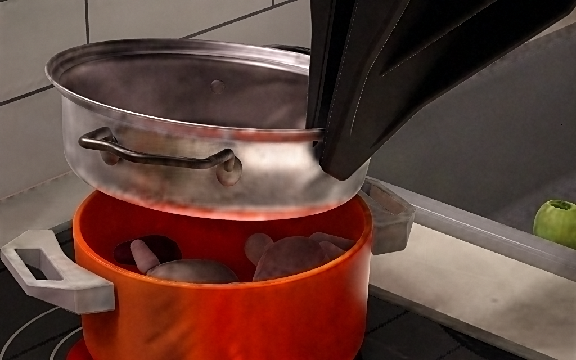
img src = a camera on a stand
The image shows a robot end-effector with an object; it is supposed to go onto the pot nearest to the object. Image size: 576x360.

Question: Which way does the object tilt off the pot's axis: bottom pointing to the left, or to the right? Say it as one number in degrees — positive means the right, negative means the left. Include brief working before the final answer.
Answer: Bottom at [212, 178]
20 mm back along its center line: [219, 110]
If it were straight, that would be at [211, 112]
The difference has a component of 8.1 px to the right
At about 3.62 px/mm, that's 8.1 / 3.62 = 2.2 mm
Its upper end leans asin(2.2 / 20) = 6° that way, so its bottom points to the left
So: -6
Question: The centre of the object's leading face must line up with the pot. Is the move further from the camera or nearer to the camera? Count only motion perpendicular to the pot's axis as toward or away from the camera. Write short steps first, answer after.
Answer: Bottom at [212, 178], pot at [223, 217]
Gap along the axis ≈ 7.9 mm
Pushed straight on, it lands at [212, 204]
Its miss has a component of 13.0 px further from the camera
Scale that way ≈ 1.53 px/mm
Offset = 13.0 / 1.53 = 8.5 mm
So: nearer
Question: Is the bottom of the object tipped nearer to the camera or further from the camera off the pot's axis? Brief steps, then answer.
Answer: Bottom at [212, 178]
20 mm back along its center line: [219, 110]
If it were straight, that would be at [211, 112]
The difference has a component of 3.4 px further from the camera
At about 1.37 px/mm, that's 3.4 / 1.37 = 2.5 mm
Its upper end leans asin(2.5 / 20) = 7° that way, so its bottom points nearer to the camera
So: nearer
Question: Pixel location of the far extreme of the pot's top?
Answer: [221, 156]
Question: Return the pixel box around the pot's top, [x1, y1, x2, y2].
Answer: [72, 157, 371, 286]
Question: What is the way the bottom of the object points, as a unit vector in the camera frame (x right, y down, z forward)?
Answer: [-0.11, 0.95, 0.29]
